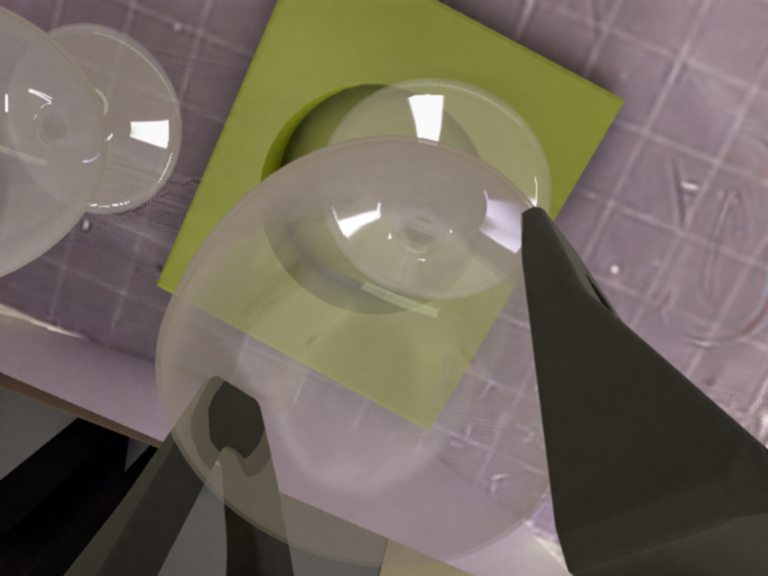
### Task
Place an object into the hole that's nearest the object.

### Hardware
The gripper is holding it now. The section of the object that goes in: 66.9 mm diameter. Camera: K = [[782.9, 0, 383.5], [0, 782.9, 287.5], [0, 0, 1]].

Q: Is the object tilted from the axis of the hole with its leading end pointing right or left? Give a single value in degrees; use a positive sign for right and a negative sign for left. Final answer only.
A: +2
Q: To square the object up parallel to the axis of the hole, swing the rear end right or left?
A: right
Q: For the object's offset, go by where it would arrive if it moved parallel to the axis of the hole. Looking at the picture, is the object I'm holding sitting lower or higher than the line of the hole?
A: higher
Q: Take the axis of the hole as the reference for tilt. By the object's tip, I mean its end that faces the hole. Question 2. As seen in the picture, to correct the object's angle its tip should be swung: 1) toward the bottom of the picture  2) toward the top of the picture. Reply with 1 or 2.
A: 1
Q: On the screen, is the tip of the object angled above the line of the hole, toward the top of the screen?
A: Yes
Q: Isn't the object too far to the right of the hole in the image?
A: Yes
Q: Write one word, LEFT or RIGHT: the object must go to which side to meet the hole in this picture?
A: LEFT
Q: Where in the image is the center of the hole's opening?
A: (371, 203)
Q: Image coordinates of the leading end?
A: (433, 194)
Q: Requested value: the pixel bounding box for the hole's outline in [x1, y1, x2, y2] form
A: [260, 84, 488, 314]
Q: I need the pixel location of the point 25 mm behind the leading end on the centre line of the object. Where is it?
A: (421, 228)
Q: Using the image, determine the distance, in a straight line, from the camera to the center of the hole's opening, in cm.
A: 24.6 cm
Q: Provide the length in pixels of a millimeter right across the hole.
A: 3.2
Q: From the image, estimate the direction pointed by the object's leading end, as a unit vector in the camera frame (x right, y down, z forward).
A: [0.17, -0.45, 0.88]
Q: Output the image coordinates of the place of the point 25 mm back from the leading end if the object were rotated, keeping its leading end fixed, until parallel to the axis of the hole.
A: (424, 209)
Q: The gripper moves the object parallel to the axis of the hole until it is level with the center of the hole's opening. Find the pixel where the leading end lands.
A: (437, 187)
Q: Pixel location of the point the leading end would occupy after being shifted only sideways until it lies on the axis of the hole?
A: (363, 212)
